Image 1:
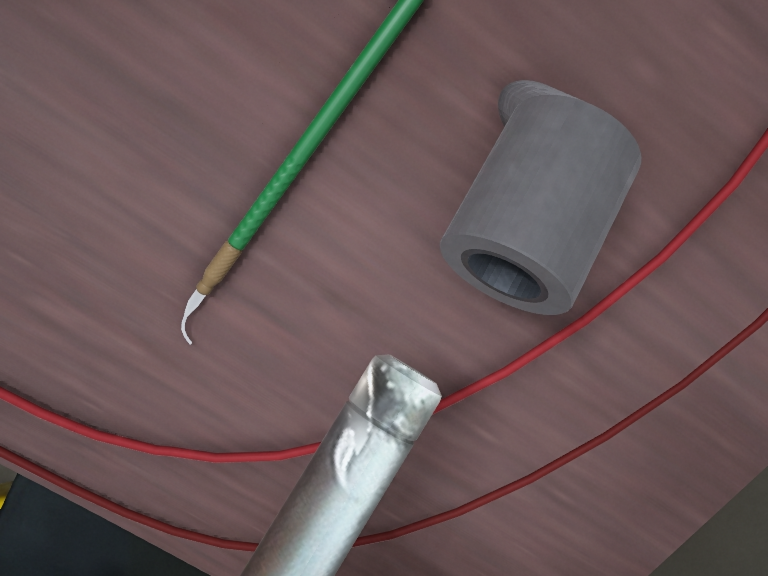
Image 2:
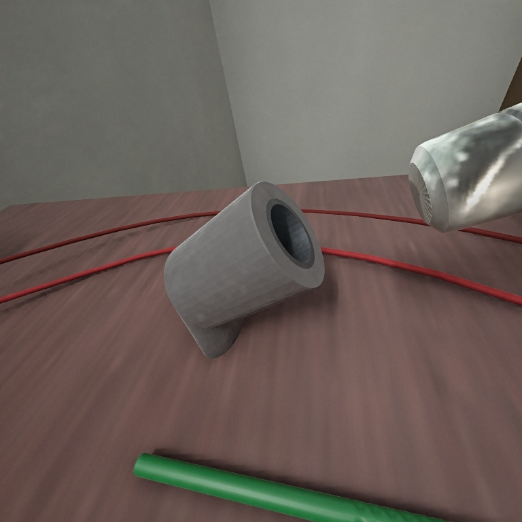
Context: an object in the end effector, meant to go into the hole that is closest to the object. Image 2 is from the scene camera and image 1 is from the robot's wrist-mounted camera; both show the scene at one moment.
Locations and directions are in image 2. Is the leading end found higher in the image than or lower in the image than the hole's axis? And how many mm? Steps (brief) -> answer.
Leading end at [419, 193], hole at [292, 232]
Gap along the axis ≈ 36.3 mm
Pushed straight in, it lands at [296, 256]
Its miss has a component of 23.0 px toward the bottom of the picture
Scale that way ≈ 2.98 px/mm
Offset = 23.0 / 2.98 = 7.7 mm
So: lower, 7.7 mm
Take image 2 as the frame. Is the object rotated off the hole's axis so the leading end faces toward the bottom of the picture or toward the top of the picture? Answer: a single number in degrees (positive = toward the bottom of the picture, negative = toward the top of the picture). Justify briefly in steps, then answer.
Leading end at [419, 193]
10 mm back along its center line: [470, 176]
If it were straight, that would be at [469, 168]
The difference has a component of 8.6 px toward the bottom of the picture
At about 4.54 px/mm, that's 8.6 / 4.54 = 1.9 mm
Its rear end leans asin(1.9 / 10) = 11° that way, so its leading end points toward the top of the picture
So: -11
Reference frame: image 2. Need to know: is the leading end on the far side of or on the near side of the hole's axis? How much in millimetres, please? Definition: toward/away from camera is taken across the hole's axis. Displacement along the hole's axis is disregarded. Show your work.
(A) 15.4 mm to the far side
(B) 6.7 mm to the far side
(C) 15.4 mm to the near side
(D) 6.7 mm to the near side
Image 2: leading end at [419, 193], hole at [292, 232]
Image 1: leading end at [412, 368], hole at [503, 276]
Let g be the gap along the axis, d the offset away from image 2's camera, and s the offset downward in image 2
s ≈ 7.7 mm
In image 2 it looks 30.5 mm out along the axis: 0.92 g + 0.4 d - 0.02 s = 30.5
In image 1 it looks -10.2 mm across the axis (right is positive): 0.59 d - 0.81 s = -10.2
Solving: g = 36.2 mm, d = -6.7 mm
So: D
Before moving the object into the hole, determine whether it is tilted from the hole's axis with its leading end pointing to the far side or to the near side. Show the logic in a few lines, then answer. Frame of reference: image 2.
If it were straight, the object would be seen about 92° from end-on
It's seen about 102° from end-on
Its rear end leans 102 - 92 = 10° to the far side, so its leading end points to the near side
So: near side
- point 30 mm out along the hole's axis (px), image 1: [456, 367]
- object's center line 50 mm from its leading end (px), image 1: [316, 527]
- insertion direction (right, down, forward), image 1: [0.48, -0.83, 0.28]
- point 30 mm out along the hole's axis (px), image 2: [378, 181]
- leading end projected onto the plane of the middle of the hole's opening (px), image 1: [472, 259]
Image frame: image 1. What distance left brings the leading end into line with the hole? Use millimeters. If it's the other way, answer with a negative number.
-10.2
